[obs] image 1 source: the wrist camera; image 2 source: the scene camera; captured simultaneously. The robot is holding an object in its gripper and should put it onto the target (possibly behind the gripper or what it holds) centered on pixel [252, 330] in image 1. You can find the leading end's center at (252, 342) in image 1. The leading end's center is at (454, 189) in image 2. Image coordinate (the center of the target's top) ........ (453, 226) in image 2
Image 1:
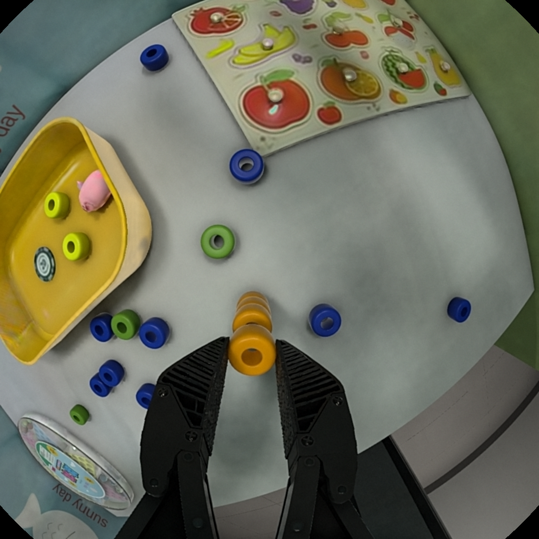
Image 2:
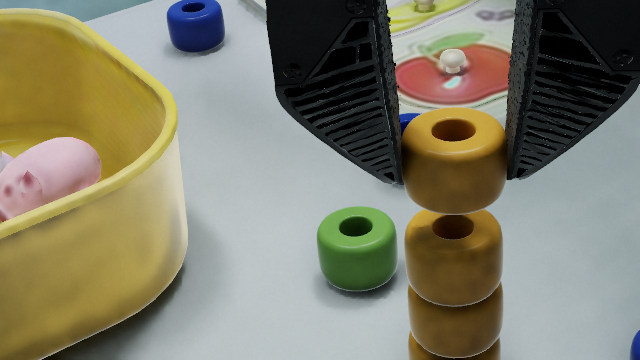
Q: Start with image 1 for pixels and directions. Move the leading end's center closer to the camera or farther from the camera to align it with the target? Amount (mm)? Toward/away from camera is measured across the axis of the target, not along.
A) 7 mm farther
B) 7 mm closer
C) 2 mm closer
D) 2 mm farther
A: C
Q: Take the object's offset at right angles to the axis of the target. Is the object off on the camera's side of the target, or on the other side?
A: the other side
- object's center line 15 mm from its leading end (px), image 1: (251, 354)
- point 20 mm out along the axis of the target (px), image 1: (251, 343)
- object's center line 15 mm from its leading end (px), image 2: (453, 142)
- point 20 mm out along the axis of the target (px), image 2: (451, 166)
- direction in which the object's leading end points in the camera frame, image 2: [0.08, 0.83, 0.55]
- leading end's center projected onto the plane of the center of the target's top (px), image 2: (455, 231)
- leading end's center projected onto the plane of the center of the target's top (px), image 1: (252, 333)
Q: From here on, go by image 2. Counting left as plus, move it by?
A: 1 mm
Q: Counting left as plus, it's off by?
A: -1 mm
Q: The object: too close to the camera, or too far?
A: Too close
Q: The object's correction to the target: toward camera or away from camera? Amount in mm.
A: Away from camera, 2 mm.
